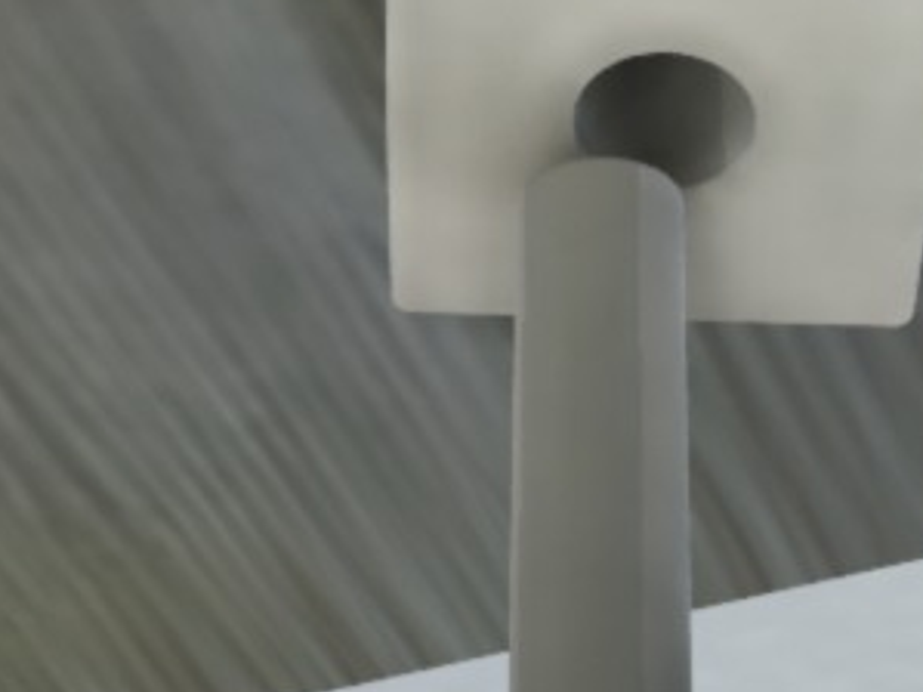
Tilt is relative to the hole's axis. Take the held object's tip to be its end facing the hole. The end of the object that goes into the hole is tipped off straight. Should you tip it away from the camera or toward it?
away
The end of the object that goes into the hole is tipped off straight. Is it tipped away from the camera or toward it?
toward
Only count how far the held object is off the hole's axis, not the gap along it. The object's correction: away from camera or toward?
Toward the camera.
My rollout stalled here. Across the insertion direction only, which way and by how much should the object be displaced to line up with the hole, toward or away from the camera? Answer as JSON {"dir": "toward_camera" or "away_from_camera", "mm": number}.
{"dir": "toward_camera", "mm": 3.0}
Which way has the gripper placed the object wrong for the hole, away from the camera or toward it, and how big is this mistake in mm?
Away from the camera, 3.0 mm.
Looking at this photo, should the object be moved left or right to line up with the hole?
It should be moved right.
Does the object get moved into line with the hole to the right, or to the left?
right
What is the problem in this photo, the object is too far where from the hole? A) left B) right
A
